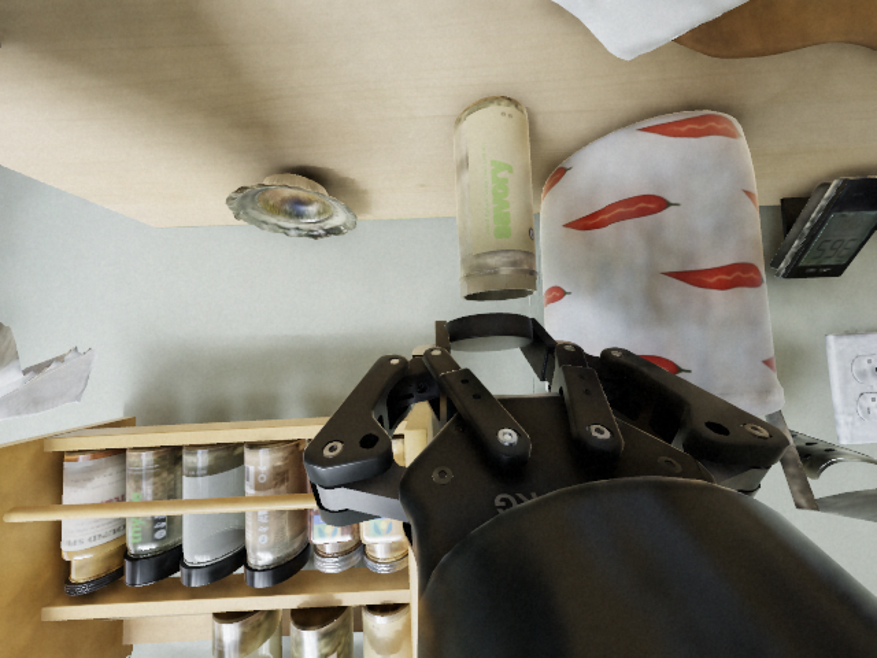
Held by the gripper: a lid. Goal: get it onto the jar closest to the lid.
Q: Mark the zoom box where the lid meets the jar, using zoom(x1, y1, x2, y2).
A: zoom(420, 250, 630, 460)
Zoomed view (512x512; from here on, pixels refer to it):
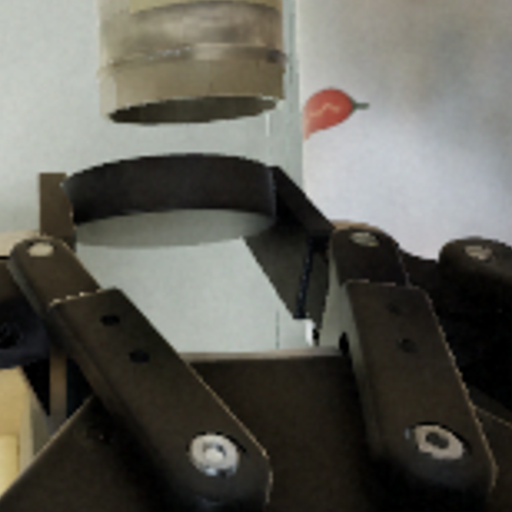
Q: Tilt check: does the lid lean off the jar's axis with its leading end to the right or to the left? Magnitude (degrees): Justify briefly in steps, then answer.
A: Leading end at (163, 184)
10 mm back along its center line: (165, 224)
If it were straight, that would be at (165, 225)
The difference has a component of 1.1 px to the right
At about 4.25 px/mm, that's 1.1 / 4.25 = 0.3 mm
Its back end leans asin(0.3 / 10) = 2° that way, so its leading end points to the left
So: Left, 2 deg
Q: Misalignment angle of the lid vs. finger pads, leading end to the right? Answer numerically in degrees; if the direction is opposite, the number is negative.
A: 0
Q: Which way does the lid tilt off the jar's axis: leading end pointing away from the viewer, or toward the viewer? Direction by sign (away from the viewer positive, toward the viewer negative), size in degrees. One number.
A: 11
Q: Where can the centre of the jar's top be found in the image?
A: (190, 112)
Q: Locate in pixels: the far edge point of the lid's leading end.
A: (166, 206)
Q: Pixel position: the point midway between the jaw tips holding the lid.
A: (153, 200)
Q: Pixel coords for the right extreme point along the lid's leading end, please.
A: (271, 175)
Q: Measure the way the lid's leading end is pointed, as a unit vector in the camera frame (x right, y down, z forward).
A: [-0.03, -0.97, 0.24]
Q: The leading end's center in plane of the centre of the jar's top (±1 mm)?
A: No
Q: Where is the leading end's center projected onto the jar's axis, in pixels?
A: (194, 183)
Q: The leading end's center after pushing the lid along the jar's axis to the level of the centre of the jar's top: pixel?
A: (159, 112)
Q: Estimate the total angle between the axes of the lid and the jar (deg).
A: 11 deg
